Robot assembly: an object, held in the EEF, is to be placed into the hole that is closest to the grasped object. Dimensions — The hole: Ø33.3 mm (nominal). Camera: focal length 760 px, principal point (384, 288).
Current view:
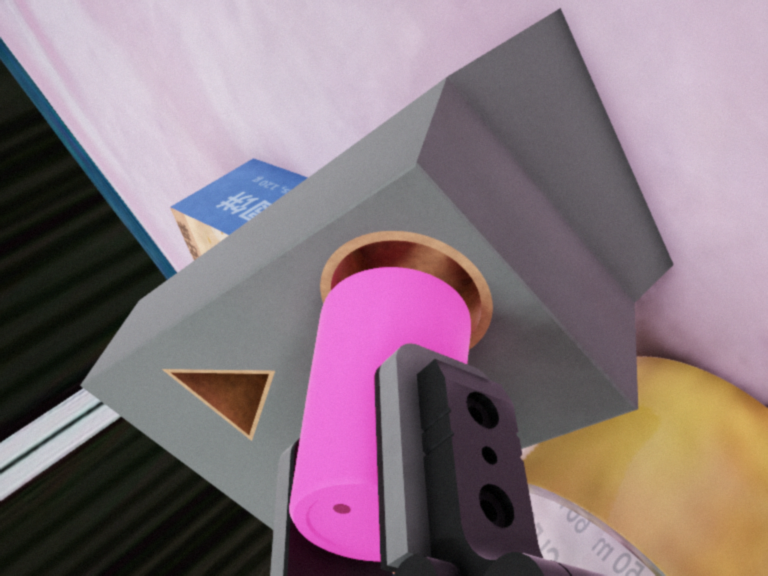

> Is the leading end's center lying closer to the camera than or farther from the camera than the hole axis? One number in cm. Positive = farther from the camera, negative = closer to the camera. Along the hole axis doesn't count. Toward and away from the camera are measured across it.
0.16
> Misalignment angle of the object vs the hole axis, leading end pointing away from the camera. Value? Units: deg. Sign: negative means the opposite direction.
-1
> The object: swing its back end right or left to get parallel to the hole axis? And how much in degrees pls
8° left
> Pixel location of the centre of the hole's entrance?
(404, 301)
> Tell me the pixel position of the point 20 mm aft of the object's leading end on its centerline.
(387, 397)
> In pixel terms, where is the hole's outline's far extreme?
(389, 352)
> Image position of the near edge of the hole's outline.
(422, 244)
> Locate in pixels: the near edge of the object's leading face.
(411, 268)
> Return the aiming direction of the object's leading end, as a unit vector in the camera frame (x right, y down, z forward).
[0.09, -0.69, 0.72]
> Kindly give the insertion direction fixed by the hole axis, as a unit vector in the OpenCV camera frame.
[0.22, -0.64, 0.73]
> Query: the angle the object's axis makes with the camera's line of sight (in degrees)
47
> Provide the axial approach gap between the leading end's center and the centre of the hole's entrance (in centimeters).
0.52
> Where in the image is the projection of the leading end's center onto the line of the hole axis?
(399, 318)
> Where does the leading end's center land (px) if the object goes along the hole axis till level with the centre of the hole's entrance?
(400, 306)
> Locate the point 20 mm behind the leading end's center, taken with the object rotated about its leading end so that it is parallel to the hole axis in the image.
(374, 392)
